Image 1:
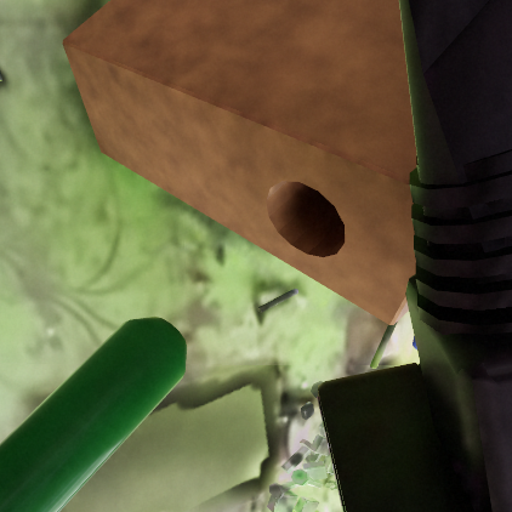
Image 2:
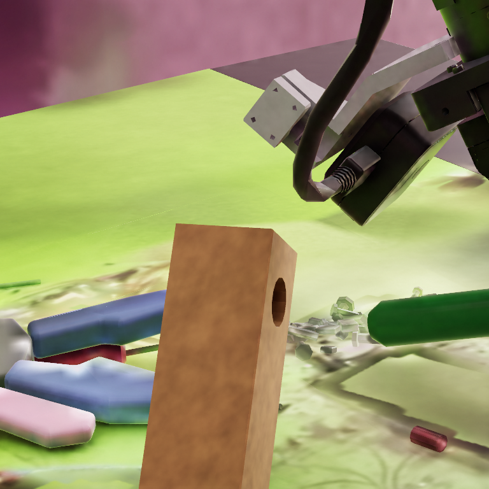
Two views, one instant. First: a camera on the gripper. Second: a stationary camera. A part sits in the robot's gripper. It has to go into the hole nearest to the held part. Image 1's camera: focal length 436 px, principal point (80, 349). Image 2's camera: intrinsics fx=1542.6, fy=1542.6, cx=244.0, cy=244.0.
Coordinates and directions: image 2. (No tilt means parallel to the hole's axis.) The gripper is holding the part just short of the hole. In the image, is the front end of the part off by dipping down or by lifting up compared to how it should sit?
down
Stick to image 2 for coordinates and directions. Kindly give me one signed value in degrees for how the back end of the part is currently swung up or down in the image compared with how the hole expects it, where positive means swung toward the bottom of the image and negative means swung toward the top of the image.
-10°
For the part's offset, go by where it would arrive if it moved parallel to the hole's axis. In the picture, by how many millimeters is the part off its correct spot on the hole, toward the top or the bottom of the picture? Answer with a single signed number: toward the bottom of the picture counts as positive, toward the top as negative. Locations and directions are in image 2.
+5.8 mm
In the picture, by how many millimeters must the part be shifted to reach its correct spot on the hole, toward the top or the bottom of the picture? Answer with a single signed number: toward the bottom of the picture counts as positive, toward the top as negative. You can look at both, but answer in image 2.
-5.8 mm
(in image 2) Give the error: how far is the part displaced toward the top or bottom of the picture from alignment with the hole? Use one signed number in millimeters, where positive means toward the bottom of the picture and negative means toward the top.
+5.8 mm
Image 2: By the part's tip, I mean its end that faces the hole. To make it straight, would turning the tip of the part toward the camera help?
Yes
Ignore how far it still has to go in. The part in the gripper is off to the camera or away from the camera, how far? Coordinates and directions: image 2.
Away from the camera, 5.8 mm.
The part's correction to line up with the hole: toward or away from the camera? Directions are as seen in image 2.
Toward
